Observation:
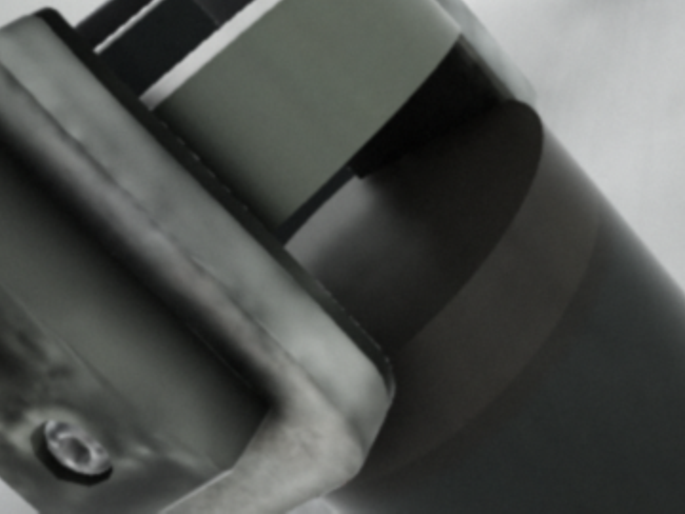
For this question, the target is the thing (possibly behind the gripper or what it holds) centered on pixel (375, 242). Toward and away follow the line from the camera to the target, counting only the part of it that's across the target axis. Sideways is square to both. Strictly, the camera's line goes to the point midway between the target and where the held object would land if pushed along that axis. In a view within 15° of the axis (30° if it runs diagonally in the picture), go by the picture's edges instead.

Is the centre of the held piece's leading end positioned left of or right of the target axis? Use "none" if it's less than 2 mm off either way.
none
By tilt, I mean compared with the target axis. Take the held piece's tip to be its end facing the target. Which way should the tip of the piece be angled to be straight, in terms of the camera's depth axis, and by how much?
Away from the camera, 10°
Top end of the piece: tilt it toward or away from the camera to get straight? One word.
toward
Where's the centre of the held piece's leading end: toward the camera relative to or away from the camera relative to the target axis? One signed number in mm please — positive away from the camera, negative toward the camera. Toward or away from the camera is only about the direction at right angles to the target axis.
-1.5
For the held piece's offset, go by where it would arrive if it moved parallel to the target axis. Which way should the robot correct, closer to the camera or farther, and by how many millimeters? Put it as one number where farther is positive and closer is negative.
+1.5 mm
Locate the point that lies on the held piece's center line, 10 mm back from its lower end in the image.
(216, 95)
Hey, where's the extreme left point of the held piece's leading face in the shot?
(115, 343)
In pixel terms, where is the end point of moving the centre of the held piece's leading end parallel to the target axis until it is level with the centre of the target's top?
(373, 253)
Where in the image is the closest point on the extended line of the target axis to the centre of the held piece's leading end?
(299, 165)
